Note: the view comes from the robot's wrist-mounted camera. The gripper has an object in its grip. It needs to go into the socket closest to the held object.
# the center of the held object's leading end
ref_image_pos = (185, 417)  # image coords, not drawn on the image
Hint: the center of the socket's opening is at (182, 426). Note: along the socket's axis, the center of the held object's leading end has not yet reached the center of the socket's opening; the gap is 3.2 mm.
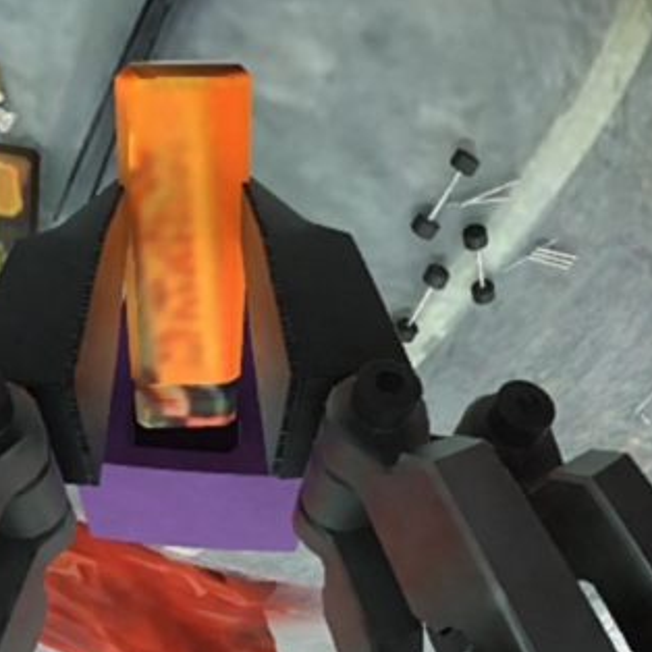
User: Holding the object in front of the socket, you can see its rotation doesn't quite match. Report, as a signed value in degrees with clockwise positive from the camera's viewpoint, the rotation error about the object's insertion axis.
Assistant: -8 degrees
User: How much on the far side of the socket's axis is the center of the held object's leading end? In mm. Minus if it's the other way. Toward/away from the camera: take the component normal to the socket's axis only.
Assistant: 0
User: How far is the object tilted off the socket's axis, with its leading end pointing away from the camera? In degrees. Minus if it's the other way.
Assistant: -6
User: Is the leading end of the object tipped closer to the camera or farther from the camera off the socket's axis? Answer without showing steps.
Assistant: Closer
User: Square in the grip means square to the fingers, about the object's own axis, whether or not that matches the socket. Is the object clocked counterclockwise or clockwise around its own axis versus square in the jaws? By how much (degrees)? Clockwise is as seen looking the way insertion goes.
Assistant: Counterclockwise, 2°
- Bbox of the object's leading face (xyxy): [140, 402, 232, 431]
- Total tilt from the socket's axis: 6°
